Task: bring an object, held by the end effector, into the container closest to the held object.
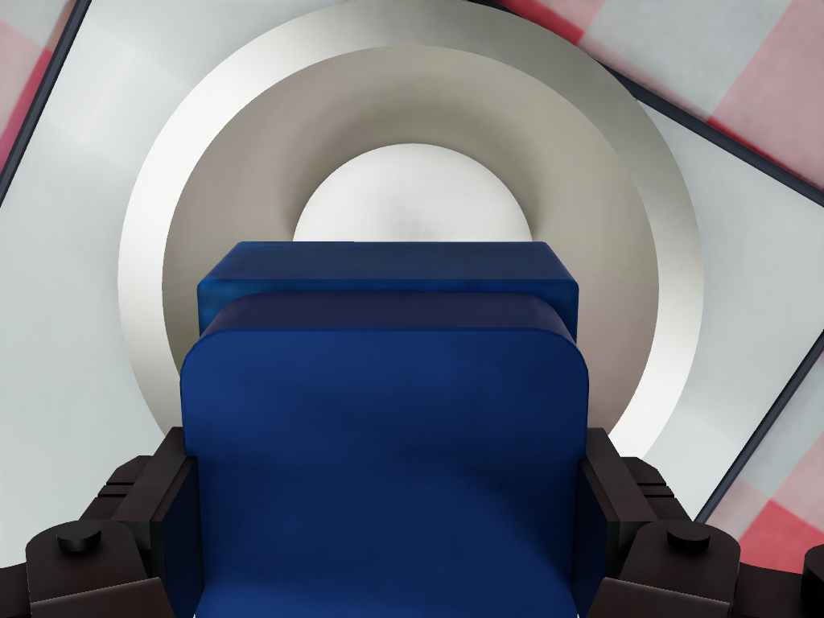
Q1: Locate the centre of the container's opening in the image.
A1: [409, 302]
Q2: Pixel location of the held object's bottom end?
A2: [393, 388]
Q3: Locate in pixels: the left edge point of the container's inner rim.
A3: [162, 301]
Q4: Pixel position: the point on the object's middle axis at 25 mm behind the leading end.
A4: [390, 433]
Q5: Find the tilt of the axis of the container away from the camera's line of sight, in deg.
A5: 13
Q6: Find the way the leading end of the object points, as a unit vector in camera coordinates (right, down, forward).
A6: [0.00, -0.25, 0.97]
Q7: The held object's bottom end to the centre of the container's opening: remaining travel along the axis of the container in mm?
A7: Can't tell exactly from nearly end-on: about 13 to 36 mm. A side view would settle it.
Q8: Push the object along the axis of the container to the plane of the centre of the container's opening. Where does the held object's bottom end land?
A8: [396, 356]
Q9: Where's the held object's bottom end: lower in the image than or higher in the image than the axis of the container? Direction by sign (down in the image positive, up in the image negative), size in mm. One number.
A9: 13
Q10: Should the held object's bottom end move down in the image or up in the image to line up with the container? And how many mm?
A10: 13 mm up
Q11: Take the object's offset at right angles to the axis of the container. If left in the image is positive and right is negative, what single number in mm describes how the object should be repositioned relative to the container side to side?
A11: -3 mm
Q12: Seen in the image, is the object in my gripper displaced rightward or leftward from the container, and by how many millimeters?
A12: Leftward, 3 mm
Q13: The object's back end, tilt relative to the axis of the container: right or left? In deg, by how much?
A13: 1° right
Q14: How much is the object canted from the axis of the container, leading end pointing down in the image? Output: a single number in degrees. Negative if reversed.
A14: -1
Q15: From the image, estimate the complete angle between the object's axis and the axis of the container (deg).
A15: 1
